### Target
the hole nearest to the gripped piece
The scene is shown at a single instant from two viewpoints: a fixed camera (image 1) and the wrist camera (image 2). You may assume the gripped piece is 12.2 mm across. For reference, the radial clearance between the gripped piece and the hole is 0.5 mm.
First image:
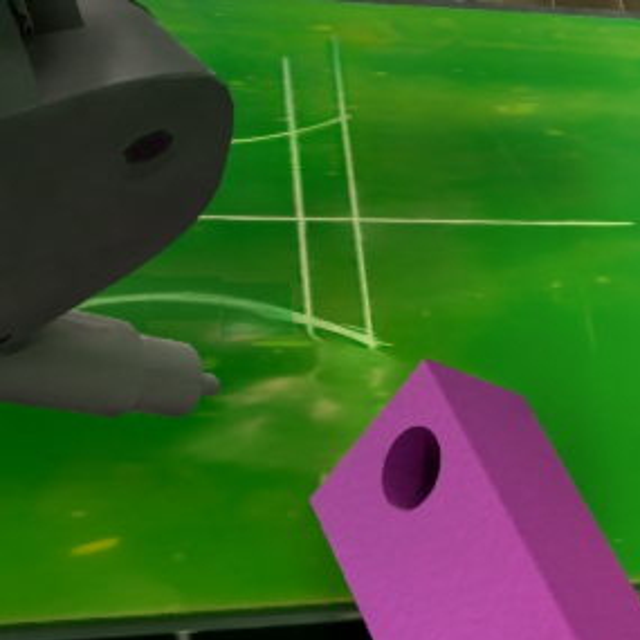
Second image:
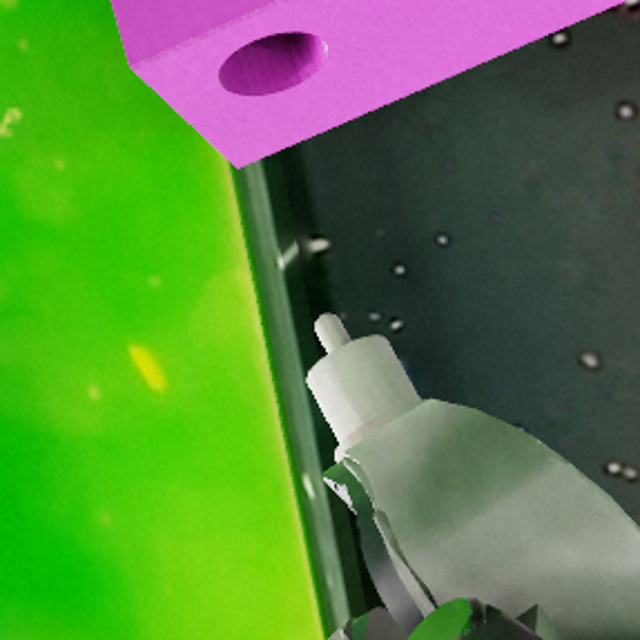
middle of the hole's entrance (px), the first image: [411, 468]
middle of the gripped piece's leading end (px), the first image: [218, 386]
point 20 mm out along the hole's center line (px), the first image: [297, 432]
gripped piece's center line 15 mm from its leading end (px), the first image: [115, 369]
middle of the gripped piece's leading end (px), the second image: [322, 315]
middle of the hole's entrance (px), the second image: [273, 64]
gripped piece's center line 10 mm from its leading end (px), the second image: [363, 391]
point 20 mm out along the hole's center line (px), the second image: [320, 213]
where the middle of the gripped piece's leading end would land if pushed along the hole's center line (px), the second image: [245, 70]
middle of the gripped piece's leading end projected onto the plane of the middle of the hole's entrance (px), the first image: [408, 448]
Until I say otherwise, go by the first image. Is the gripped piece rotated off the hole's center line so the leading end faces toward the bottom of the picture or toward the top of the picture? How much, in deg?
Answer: 7° up
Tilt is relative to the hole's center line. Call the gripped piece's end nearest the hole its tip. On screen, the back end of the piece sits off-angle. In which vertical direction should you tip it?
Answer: Up
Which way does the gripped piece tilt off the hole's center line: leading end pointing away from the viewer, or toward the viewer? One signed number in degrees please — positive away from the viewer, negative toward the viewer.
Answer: 7
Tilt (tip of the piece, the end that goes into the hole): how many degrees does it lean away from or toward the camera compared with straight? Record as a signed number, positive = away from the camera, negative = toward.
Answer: 7°
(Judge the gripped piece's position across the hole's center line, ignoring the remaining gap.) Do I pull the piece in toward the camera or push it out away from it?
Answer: Pull it in toward the camera, 1.9 mm.
